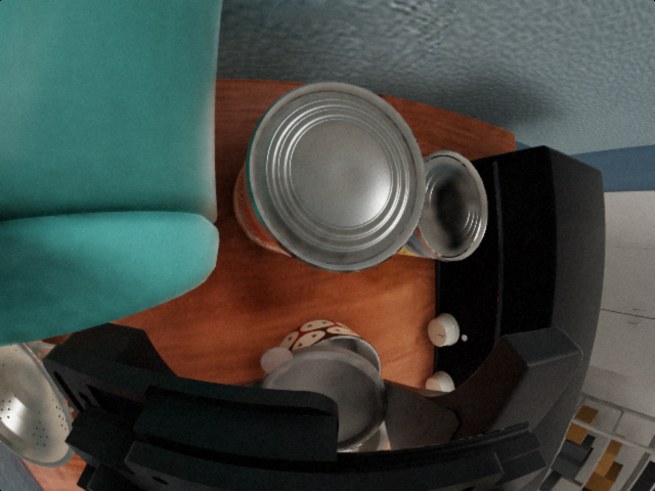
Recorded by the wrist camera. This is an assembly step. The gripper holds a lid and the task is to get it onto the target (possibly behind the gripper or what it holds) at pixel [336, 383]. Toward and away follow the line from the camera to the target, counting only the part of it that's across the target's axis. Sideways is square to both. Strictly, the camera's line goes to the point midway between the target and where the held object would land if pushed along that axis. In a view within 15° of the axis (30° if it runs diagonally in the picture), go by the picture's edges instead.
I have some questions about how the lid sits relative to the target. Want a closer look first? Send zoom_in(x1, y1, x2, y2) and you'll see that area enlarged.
zoom_in(200, 261, 430, 491)
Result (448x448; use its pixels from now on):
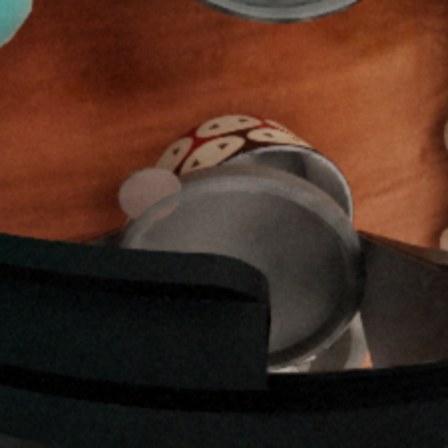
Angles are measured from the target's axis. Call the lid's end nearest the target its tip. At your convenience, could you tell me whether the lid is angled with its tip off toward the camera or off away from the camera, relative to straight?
Away
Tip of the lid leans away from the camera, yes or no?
Yes
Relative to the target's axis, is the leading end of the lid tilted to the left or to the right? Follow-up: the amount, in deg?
right, 19 deg
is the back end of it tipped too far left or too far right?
left
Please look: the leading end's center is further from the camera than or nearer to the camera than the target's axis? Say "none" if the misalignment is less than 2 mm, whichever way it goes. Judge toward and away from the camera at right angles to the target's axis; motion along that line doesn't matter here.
nearer
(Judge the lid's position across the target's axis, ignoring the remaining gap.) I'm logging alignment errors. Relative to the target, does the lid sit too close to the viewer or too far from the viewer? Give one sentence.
It sits too close to the viewer.
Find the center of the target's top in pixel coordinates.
(266, 237)
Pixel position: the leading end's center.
(238, 270)
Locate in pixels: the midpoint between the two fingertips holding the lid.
(235, 243)
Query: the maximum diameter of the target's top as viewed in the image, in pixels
202 px
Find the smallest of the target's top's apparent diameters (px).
158 px
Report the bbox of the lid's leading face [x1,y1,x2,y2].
[117, 162, 361, 355]
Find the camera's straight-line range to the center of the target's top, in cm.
17.4 cm
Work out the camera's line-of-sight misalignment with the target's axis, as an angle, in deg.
38 deg
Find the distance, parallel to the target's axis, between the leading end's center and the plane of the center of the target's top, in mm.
15.6 mm
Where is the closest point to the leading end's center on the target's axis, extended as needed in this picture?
(288, 263)
